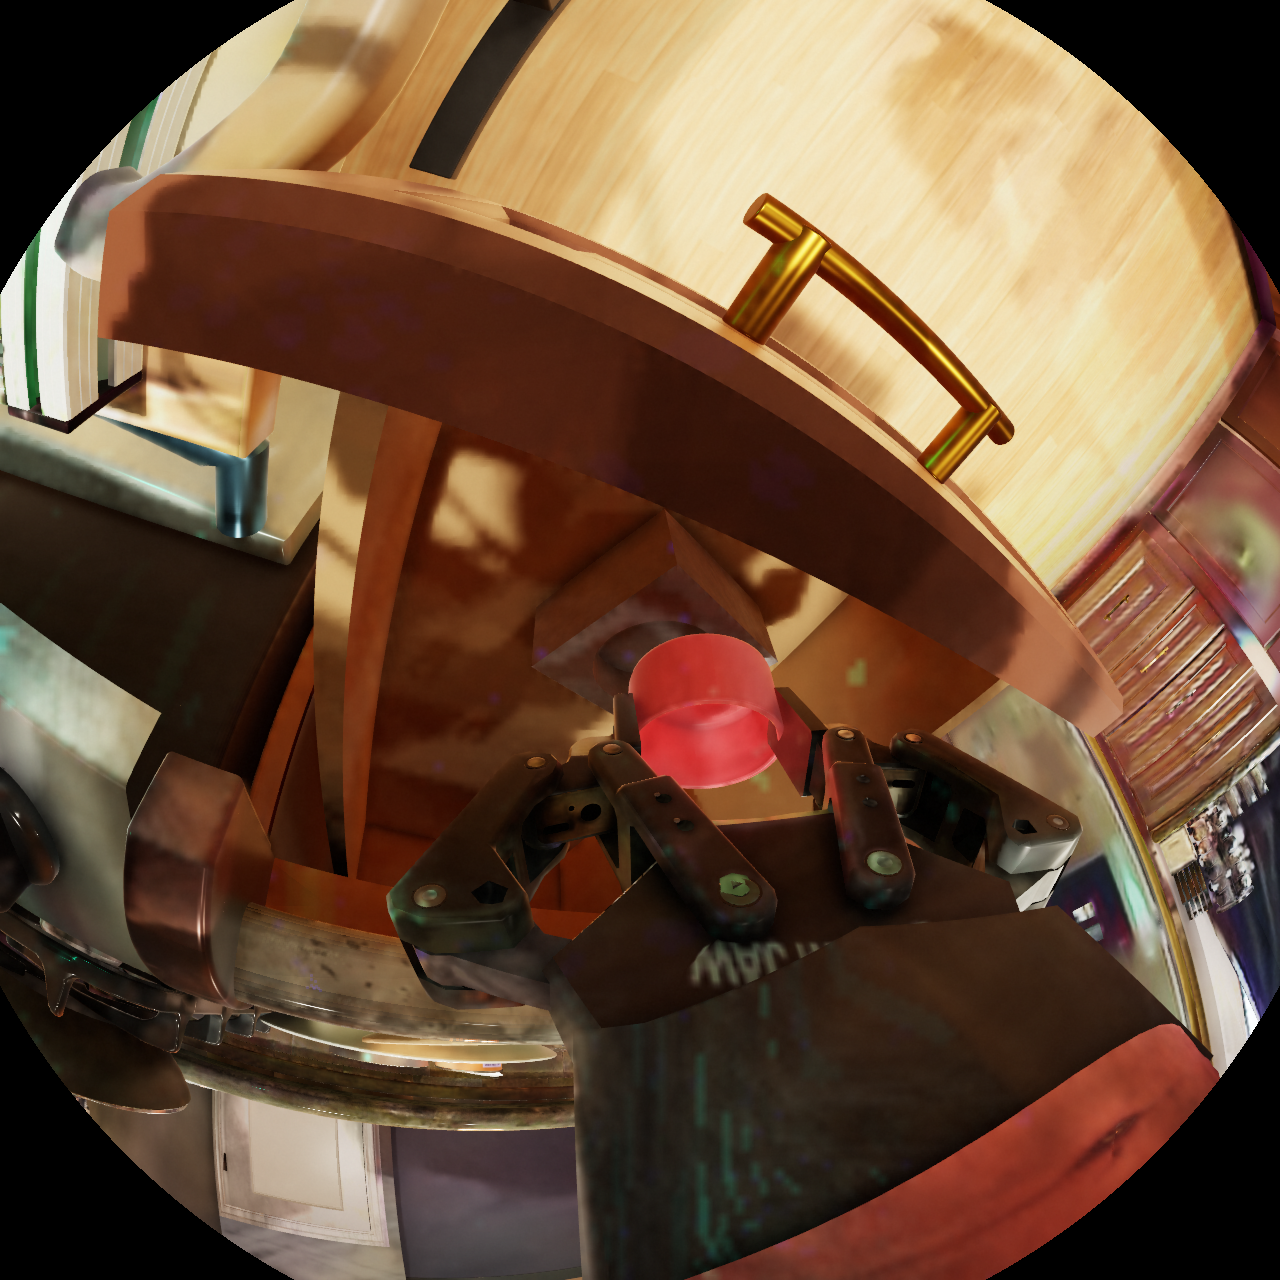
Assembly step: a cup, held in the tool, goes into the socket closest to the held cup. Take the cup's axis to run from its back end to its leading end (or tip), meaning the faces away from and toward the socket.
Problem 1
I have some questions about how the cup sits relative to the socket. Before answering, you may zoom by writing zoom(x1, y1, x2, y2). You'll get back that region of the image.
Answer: zoom(470, 490, 840, 860)
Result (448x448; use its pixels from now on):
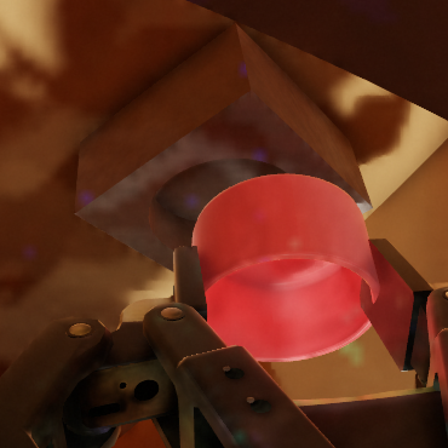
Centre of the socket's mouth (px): x=226, y=213
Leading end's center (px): x=278, y=231
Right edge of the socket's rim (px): x=303, y=200
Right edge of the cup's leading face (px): x=360, y=221
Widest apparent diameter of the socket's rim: 156 px
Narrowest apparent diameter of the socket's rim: 99 px
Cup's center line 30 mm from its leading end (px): x=286, y=312
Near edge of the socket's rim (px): x=214, y=160
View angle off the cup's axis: 49°
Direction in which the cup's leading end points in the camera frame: [0.01, -0.69, 0.72]
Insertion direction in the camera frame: [-0.08, -0.73, 0.68]
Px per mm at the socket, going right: 2.8
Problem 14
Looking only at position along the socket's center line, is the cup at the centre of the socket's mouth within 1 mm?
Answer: No
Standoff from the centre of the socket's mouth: 24.5 mm
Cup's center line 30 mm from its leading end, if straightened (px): x=295, y=314
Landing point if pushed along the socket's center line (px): x=266, y=173
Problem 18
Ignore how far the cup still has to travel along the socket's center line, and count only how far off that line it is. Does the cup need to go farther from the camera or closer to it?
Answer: Farther from the camera, by 17.2 mm.
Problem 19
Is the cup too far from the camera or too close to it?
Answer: Too close to the camera, by 17.2 mm.
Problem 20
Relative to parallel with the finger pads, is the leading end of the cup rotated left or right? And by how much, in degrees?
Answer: Right, 4°
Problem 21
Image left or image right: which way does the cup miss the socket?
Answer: Image right
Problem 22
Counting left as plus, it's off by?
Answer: -15.9 mm
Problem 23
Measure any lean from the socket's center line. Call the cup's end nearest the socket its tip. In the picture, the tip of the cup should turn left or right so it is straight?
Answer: left
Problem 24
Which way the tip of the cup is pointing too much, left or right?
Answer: It points too much to the right.
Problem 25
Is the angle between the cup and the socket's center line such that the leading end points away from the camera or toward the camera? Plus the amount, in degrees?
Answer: Away, 4°
